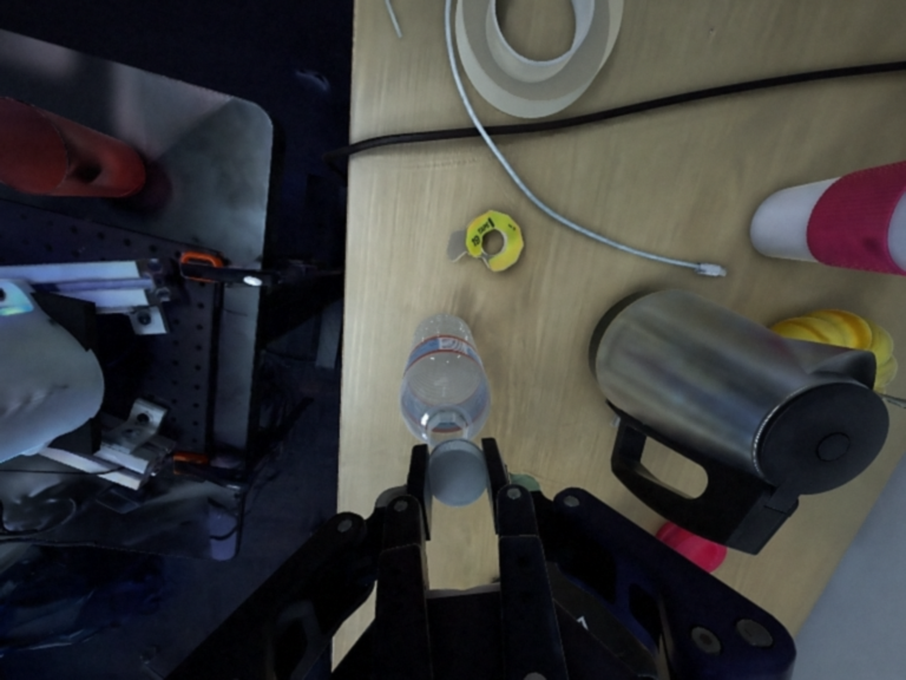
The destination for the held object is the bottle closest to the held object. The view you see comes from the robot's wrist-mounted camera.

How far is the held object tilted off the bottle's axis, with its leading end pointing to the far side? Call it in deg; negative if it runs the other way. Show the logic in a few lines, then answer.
Leading end at (457,466)
10 mm back along its center line: (457,476)
If it were straight, that would be at (458,480)
The difference has a component of 4.1 px to the near side
At about 1.83 px/mm, that's 4.1 / 1.83 = 2.2 mm
Its rear end leans asin(2.2 / 10) = 13° that way, so its leading end points to the far side
Answer: 13
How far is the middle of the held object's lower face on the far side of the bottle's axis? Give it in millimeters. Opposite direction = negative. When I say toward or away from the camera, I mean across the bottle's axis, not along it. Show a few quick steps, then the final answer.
Leading end at (457,466), bottle at (447,437)
Gap along the axis ≈ 26.0 mm
Pushed straight on, it lands at (454,436)
Its miss has a component of 0.9 px to the near side
Scale that way ≈ 1.56 px/mm
Offset = 0.9 / 1.56 = 0.6 mm
Answer: -0.6
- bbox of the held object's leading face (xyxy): [427, 437, 486, 495]
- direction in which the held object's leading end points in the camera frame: [-0.01, -0.07, 1.00]
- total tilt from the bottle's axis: 13°
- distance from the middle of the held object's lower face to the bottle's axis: 4.2 mm
